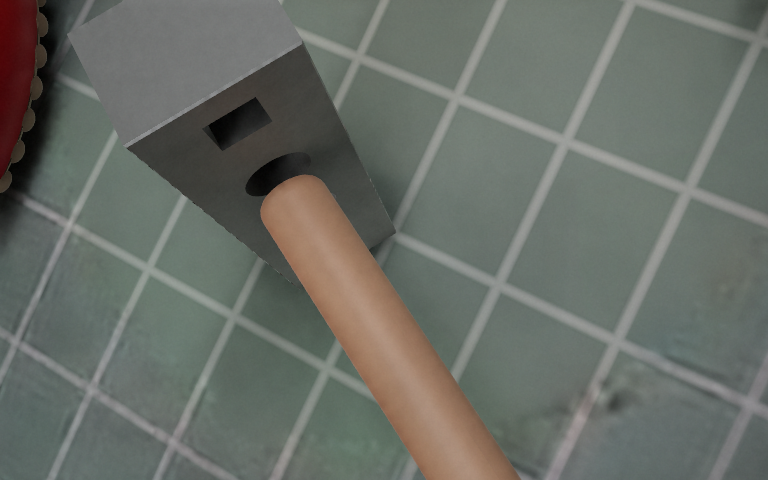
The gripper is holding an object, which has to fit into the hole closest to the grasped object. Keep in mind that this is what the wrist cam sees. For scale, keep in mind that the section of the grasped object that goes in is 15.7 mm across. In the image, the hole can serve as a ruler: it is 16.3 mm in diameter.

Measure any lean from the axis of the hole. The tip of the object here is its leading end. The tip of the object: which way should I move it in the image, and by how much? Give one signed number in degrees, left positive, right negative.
-3°
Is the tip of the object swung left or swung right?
It's swung left.
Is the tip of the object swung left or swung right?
It's swung left.
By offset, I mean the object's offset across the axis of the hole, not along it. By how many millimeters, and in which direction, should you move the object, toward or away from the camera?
4 mm away from the camera
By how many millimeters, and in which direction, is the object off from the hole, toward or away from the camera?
4 mm toward the camera
